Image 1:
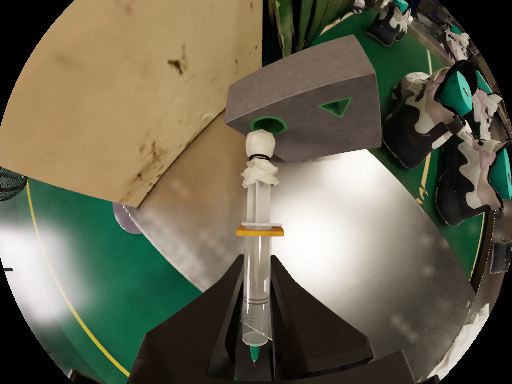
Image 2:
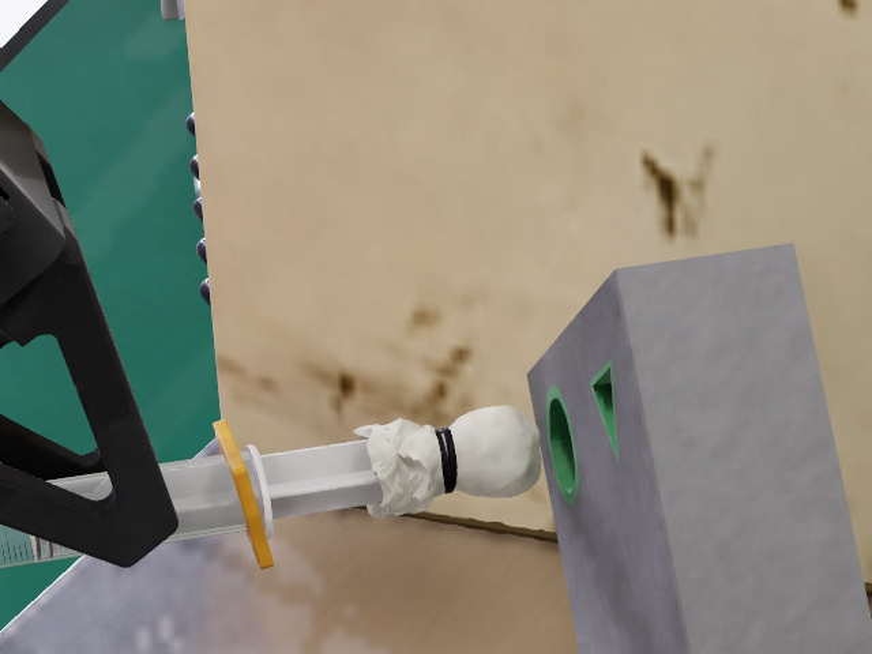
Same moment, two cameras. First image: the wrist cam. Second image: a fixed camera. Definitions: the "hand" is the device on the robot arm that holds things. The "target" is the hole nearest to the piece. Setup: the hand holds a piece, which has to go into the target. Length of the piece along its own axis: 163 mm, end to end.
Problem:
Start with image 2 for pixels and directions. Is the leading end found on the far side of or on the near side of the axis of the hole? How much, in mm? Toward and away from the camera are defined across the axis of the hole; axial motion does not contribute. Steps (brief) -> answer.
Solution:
Image 2: leading end at (538, 447), hole at (562, 446)
Image 1: leading end at (260, 132), hole at (268, 126)
Let g be the gap along the axis, d the offset away from image 2's camera, and s the offset downward in image 2
s ≈ -0.5 mm
In image 2 it looks 4.8 mm out along the axis: 0.98 g + 0.21 d = 4.8
In image 1 it looks -5.3 mm across the axis (right is positive): -0.91 d + 0.41 s = -5.3
Solving: g = 3.7 mm, d = 5.6 mm
Answer: Far side, 5.6 mm
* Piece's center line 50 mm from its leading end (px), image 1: (259, 208)
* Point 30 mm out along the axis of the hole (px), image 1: (268, 169)
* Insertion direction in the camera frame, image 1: [0.02, -0.98, 0.20]
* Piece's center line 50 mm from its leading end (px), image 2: (303, 483)
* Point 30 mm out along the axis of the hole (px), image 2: (420, 468)
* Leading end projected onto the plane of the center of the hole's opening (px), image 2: (556, 445)
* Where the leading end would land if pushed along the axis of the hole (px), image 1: (260, 128)
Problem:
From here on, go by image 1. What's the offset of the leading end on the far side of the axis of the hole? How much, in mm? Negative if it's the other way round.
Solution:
2.0
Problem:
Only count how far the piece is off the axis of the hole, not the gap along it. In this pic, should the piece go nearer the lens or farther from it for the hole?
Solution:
Nearer
